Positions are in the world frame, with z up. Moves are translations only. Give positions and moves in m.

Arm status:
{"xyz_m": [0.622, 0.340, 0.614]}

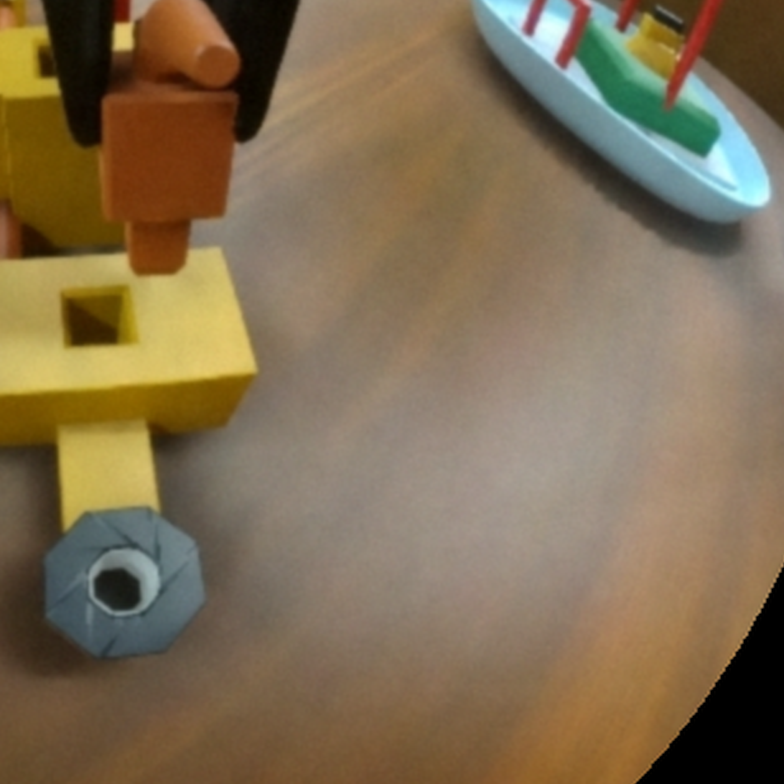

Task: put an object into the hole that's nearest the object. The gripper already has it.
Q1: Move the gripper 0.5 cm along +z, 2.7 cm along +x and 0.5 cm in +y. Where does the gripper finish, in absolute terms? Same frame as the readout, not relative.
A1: [0.649, 0.345, 0.619]
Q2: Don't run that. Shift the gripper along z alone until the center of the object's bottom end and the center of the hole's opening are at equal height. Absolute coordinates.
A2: [0.622, 0.340, 0.608]
